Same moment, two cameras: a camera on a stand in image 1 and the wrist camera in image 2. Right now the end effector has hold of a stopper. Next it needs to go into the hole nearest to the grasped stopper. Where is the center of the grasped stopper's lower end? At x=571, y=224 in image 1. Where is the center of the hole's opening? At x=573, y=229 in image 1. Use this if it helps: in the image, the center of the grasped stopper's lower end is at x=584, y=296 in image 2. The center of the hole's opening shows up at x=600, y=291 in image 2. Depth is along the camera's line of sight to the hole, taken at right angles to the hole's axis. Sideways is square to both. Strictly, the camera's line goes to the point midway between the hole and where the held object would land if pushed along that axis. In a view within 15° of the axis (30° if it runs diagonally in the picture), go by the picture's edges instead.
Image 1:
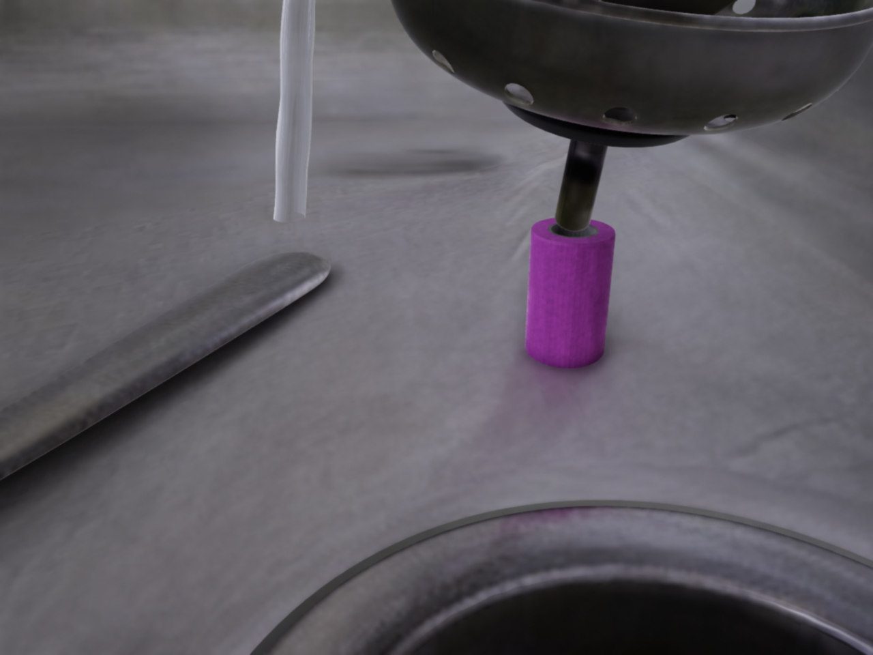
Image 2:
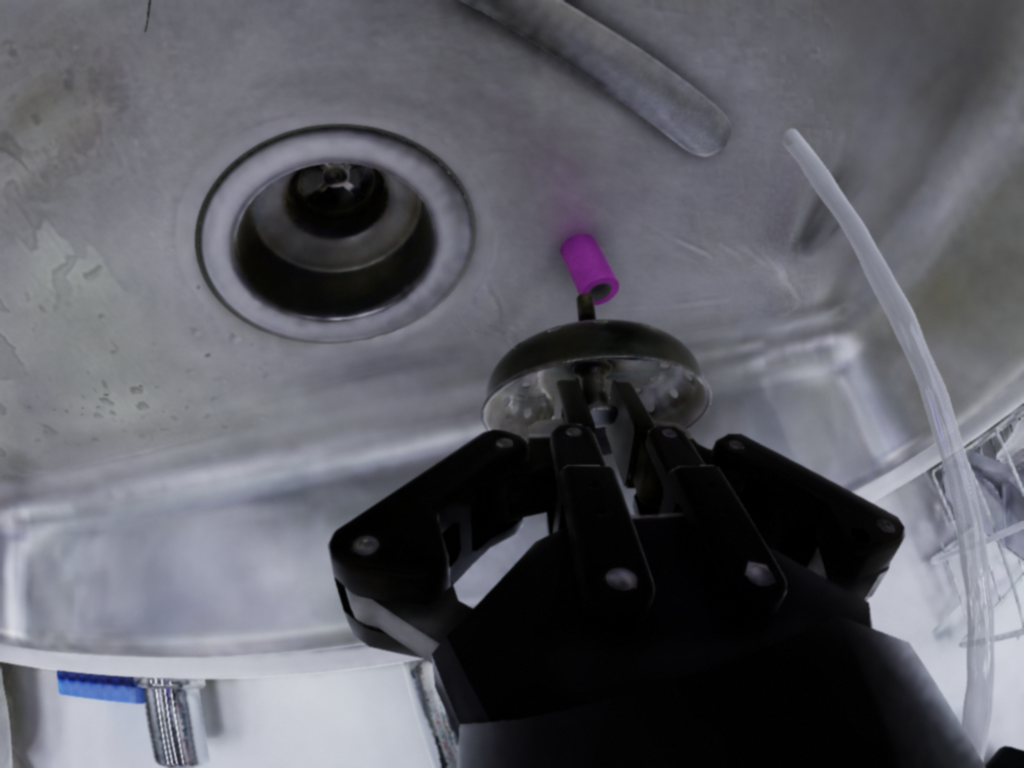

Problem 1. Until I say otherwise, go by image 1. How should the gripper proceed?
Swing the stopper's rear end 7° left and 12° farther from the camera, pivoting on its leading end. Shift the stopper 9.4 mm farther from the camera. Then slide it straight in.

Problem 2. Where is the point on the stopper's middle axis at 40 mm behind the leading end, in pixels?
x=617, y=13

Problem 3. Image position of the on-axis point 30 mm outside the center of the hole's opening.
x=584, y=77

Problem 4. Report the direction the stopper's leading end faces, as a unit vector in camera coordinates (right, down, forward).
[-0.09, 0.78, 0.62]

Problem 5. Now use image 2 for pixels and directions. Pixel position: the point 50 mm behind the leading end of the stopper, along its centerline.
x=596, y=412

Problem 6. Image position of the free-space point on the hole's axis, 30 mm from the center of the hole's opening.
x=627, y=350

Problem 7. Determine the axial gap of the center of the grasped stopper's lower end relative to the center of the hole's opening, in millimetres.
4.1 mm

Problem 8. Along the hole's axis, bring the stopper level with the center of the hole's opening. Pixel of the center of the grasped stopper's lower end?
x=581, y=289

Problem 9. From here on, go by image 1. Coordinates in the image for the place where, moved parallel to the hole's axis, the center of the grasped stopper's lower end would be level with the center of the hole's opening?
x=569, y=244

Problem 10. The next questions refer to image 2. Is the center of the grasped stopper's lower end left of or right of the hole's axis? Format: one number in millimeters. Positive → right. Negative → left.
-6.6

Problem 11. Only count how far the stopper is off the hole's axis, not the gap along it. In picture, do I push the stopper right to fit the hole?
Yes
